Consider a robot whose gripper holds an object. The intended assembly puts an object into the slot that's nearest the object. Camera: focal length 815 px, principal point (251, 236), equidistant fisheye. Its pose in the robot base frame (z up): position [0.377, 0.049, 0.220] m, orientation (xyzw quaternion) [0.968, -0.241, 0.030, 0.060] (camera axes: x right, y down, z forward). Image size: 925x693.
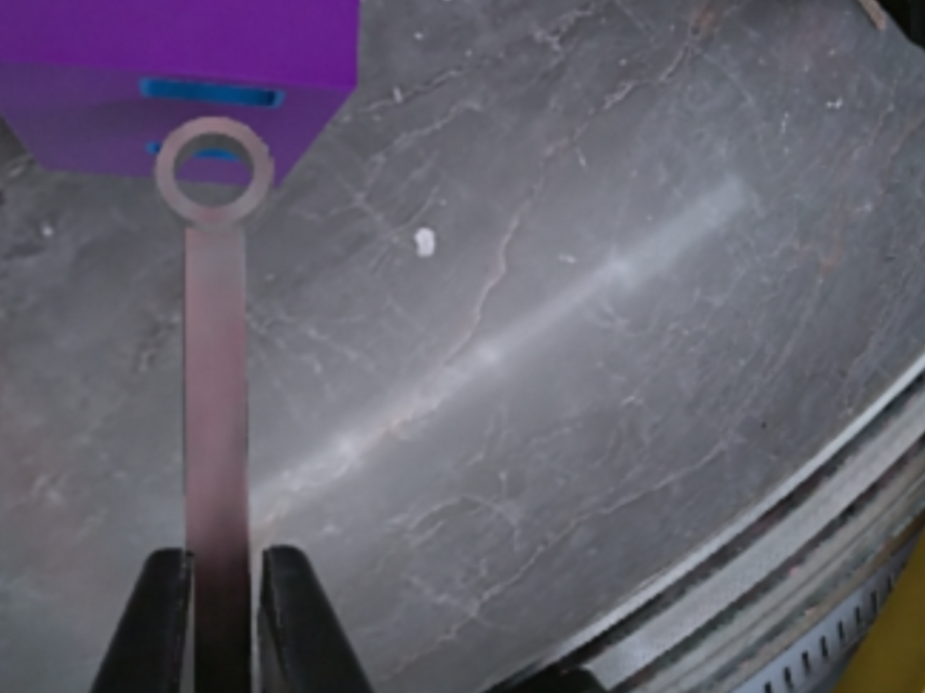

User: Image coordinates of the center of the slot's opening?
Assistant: (211, 93)
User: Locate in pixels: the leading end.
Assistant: (212, 122)
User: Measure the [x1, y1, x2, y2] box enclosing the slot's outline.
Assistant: [146, 79, 279, 106]
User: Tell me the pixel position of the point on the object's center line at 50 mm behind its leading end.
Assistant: (217, 478)
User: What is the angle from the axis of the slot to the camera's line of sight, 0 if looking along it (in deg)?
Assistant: 73.3°
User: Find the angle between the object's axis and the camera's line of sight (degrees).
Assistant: 64.5°
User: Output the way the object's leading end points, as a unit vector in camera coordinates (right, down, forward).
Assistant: [-0.02, -0.95, 0.30]
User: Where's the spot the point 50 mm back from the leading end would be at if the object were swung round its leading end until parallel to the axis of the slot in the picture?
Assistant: (186, 471)
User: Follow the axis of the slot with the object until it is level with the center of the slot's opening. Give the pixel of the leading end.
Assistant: (215, 87)
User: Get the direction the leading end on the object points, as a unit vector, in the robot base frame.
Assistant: [0.43, 0.81, -0.40]
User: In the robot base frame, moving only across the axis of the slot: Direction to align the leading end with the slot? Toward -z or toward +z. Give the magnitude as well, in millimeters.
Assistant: -z, 3.1 mm
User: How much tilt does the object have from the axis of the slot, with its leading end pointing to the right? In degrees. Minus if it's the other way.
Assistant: -4.6
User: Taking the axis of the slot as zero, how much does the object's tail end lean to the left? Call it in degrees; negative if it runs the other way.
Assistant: -4.6
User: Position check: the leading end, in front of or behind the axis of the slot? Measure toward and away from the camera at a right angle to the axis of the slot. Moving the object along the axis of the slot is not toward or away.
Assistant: In front
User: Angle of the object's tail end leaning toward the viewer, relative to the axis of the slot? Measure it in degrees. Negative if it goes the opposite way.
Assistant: 10.9
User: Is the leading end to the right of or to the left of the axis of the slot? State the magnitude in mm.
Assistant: Right, 0.6 mm
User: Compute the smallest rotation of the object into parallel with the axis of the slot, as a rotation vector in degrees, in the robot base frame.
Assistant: [9, -7, -4]
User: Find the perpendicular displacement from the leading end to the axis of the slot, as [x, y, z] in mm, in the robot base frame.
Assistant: [-0.8, -0.3, -3.1]
